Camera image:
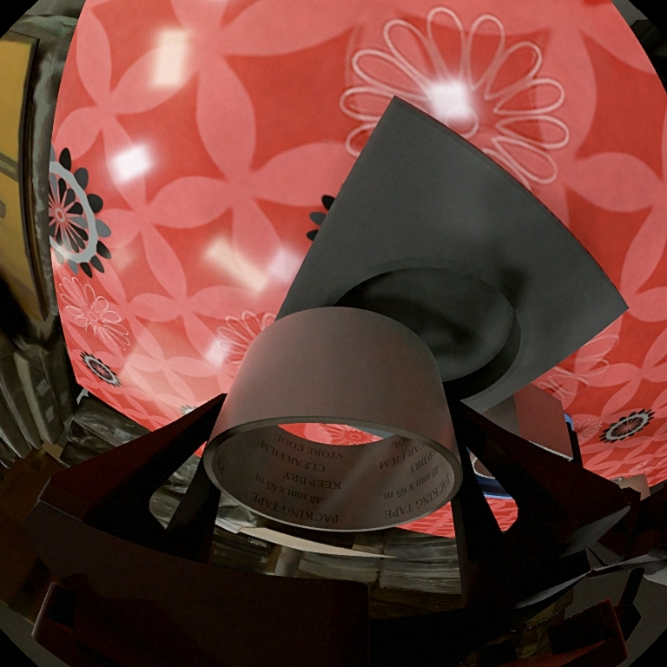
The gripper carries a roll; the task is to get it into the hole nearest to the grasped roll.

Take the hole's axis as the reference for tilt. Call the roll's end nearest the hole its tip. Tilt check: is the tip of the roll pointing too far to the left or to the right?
left
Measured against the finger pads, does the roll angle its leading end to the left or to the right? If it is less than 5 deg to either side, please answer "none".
none
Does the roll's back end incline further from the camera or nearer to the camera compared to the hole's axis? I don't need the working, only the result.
nearer
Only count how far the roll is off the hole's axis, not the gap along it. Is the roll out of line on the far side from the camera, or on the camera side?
On the far side from the camera, 7.7 mm.
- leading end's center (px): x=339, y=393
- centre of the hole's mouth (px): x=422, y=352
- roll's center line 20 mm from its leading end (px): x=336, y=432
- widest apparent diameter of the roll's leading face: 198 px
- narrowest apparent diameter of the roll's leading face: 139 px
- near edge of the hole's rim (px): x=440, y=267
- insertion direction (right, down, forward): [0.19, -0.71, 0.68]
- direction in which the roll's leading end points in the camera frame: [0.07, -0.59, 0.81]
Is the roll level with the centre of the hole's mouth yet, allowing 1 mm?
no
